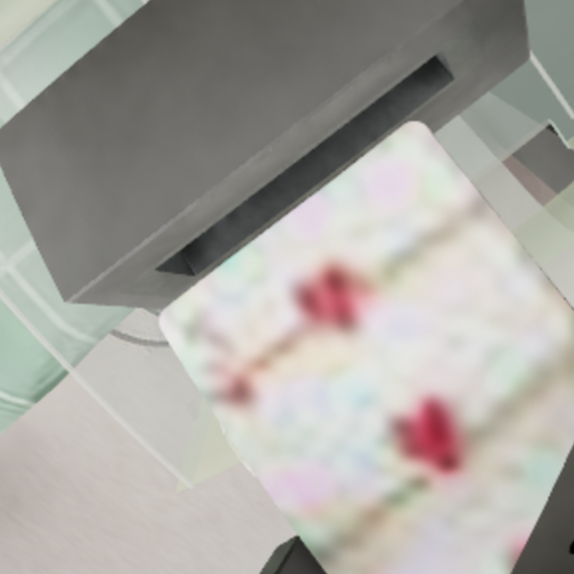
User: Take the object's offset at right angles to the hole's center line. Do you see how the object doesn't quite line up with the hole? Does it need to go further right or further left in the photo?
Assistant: It needs to go further right.
